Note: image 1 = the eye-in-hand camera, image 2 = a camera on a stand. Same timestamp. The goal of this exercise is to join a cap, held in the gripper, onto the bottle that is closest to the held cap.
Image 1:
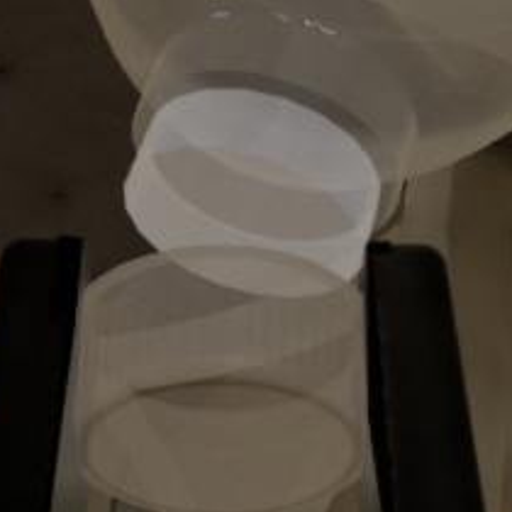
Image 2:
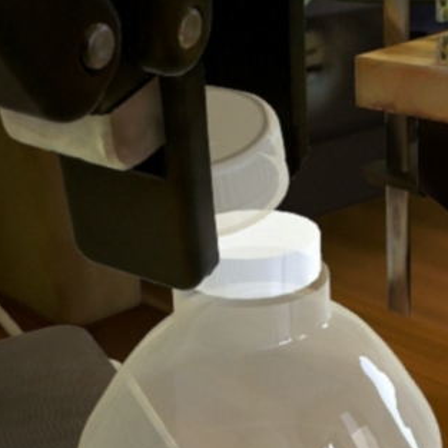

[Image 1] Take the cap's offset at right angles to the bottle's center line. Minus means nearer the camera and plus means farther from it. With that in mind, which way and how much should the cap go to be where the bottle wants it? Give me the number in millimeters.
-8.4 mm
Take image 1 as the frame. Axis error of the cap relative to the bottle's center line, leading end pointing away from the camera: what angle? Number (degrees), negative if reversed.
7
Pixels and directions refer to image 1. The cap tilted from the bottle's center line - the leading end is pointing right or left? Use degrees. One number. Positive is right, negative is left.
-15
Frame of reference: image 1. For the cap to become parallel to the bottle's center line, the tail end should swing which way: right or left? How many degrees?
15 degrees left
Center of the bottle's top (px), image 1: [241, 227]
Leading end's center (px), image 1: [221, 336]
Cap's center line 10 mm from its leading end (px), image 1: [220, 438]
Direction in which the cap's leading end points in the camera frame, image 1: [0.00, -0.74, 0.67]
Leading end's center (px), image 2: [201, 188]
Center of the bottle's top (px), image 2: [250, 232]
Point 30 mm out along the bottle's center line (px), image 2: [242, 41]
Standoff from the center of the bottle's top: 6.2 mm
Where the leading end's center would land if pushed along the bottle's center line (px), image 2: [203, 225]
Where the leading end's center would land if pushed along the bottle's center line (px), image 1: [241, 279]
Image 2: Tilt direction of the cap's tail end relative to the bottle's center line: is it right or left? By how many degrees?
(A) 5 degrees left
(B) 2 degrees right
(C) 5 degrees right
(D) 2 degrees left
A
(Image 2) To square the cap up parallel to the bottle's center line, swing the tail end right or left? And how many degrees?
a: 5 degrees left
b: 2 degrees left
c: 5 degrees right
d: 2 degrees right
c
